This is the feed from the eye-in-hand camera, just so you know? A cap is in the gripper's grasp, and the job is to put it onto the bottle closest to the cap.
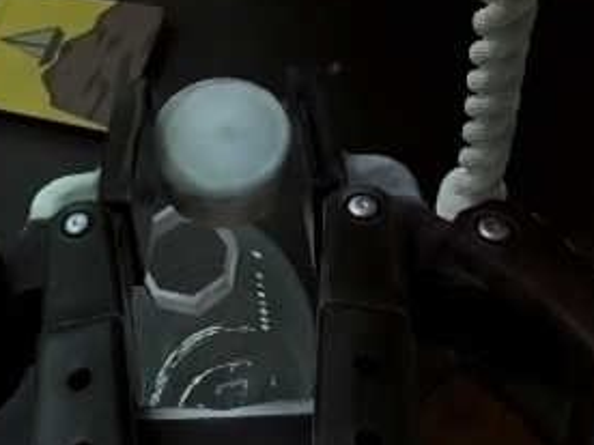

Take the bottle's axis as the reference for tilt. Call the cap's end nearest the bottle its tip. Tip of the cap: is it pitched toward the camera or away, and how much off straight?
Toward, 4°

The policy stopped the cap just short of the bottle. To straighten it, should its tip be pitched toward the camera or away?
Its tip should be pitched away from the camera.

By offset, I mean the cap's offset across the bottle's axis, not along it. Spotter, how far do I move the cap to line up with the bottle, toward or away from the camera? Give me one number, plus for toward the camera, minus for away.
+4.0 mm

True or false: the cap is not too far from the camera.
False

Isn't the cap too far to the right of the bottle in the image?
Yes

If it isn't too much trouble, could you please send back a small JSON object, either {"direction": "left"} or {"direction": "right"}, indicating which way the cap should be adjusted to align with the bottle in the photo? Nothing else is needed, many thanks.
{"direction": "left"}
